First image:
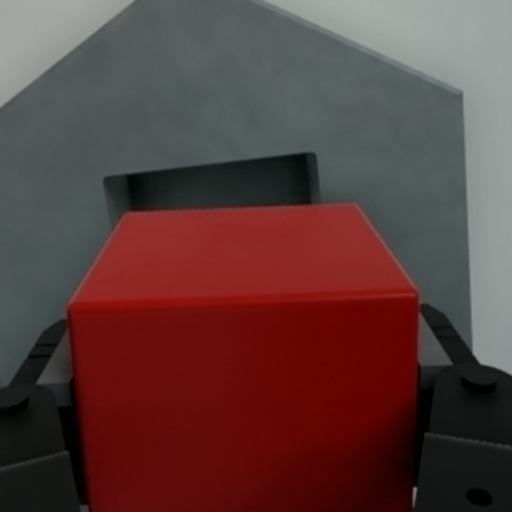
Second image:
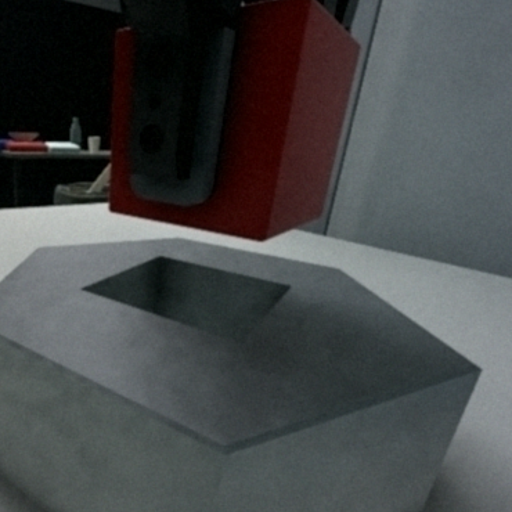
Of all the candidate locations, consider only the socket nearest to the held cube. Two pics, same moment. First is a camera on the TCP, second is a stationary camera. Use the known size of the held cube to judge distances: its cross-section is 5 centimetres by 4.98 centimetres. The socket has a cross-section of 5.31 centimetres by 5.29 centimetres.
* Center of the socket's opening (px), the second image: (189,287)
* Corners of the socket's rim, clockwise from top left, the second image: (78,289), (160,255), (292,286), (240,343)
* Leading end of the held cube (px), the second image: (216,215)
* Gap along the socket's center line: 24.2 mm
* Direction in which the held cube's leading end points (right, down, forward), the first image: [-0.04, -0.25, 0.97]
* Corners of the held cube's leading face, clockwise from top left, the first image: (123,211), (358,202), (356,408), (141,419)
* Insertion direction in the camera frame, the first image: [-0.04, -0.25, 0.97]
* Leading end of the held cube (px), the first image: (245,314)
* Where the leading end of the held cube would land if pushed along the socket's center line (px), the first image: (244,275)
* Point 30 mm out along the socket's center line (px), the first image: (219,312)
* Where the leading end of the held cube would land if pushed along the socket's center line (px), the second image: (206,286)
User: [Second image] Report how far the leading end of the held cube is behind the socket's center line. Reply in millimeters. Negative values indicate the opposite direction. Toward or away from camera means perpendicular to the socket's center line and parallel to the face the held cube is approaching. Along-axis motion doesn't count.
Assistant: 3.3
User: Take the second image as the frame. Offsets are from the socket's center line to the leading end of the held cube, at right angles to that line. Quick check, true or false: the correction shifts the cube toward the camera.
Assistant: True
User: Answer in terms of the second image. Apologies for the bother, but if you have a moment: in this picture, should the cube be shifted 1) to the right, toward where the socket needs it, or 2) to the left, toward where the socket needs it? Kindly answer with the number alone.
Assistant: 2
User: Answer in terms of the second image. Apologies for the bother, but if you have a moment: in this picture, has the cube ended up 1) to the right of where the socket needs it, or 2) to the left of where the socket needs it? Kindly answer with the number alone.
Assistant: 1
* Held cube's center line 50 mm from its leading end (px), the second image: (240,36)
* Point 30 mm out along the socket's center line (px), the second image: (200,197)
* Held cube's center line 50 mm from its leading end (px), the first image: (250,454)
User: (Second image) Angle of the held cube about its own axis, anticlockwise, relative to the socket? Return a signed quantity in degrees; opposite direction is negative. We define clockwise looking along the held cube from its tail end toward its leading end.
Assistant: -5
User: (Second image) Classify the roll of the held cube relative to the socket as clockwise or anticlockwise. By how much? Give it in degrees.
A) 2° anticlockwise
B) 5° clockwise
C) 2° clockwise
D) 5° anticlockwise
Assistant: B
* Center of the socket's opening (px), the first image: (223,264)
